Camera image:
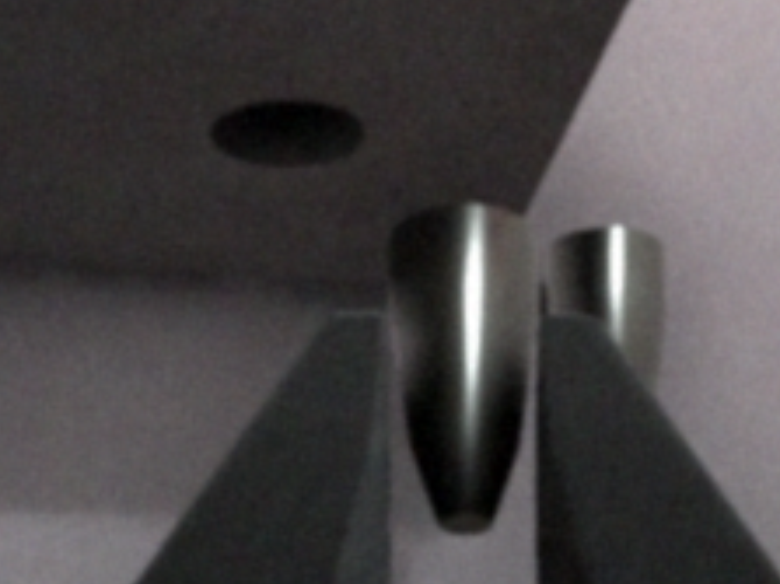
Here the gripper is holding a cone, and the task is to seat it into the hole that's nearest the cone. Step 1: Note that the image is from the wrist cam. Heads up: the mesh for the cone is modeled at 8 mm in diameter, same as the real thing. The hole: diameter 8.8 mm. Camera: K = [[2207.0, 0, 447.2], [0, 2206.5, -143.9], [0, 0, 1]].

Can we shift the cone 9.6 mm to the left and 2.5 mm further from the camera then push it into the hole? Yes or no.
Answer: No. Swing the cone's back end 5° further from the camera, pivoting on its leading end. Then make that move, and push it straight in.
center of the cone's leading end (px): (463,235)
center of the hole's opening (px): (288,134)
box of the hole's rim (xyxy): [210, 99, 365, 167]
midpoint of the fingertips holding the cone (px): (462,408)
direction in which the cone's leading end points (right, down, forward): [-0.01, -0.79, 0.61]
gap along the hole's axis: 7.3 mm
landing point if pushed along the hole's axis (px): (458,112)
